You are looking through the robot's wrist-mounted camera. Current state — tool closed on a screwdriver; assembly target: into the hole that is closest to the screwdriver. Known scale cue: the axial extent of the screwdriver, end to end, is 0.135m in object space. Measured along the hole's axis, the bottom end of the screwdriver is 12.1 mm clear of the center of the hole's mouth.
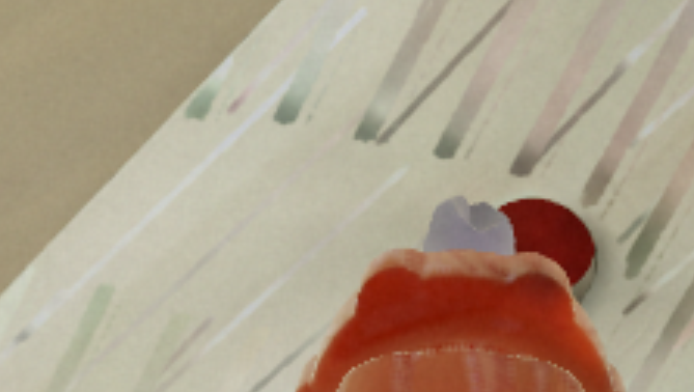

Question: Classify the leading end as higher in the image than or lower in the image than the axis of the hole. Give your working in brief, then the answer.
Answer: Leading end at [466, 216], hole at [533, 259]
Gap along the axis ≈ 12.1 mm
Pushed straight in, it lands at [474, 192]
Its miss has a component of 66.7 px toward the top of the picture
Scale that way ≈ 8.34 px/mm
Offset = 66.7 / 8.34 = 8.0 mm
Answer: Higher
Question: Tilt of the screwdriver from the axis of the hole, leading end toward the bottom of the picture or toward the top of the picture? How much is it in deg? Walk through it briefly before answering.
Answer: Leading end at [466, 216]
50 mm back along its center line: [464, 365]
If it were straight, that would be at [424, 356]
The difference has a component of 9.7 px toward the bottom of the picture
At about 11.51 px/mm, that's 9.7 / 11.51 = 0.8 mm
Its back end leans asin(0.8 / 50) = 1° that way, so its leading end points toward the top of the picture
Answer: 1° up
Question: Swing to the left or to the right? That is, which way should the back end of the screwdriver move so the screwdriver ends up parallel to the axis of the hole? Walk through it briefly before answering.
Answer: Leading end at [466, 216]
50 mm back along its center line: [464, 365]
If it were straight, that would be at [424, 356]
The difference has a component of 40.0 px to the right
At about 12.09 px/mm, that's 40.0 / 12.09 = 3.3 mm
Its back end leans asin(3.3 / 50) = 4° that way, so its leading end points to the left
Answer: Left
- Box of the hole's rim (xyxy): [470, 198, 595, 318]
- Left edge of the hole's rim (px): [470, 259]
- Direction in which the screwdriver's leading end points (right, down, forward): [-0.06, -0.36, 0.93]
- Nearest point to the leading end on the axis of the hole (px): [529, 287]
